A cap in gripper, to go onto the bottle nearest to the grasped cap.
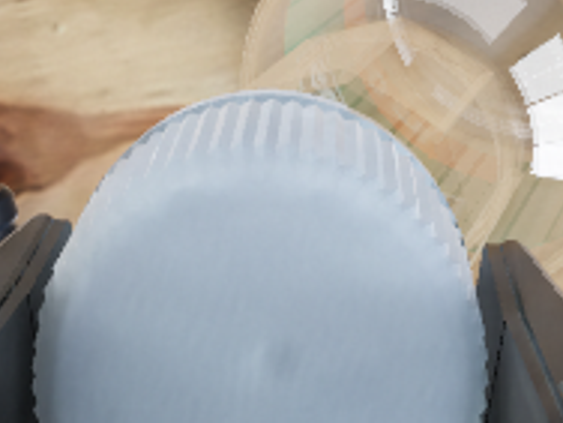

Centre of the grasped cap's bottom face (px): (269, 289)
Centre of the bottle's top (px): (329, 215)
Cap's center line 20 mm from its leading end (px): (258, 367)
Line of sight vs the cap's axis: 15°
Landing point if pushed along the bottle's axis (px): (327, 220)
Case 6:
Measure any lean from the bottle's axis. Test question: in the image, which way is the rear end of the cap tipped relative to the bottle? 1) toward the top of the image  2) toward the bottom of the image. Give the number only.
1
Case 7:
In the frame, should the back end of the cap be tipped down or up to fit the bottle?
down
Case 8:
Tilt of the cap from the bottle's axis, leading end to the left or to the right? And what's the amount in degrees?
Left, 16°
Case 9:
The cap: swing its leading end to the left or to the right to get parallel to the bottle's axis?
Right
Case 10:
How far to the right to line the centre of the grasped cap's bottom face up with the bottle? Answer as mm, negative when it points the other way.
+0.1
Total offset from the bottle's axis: 0.4 mm
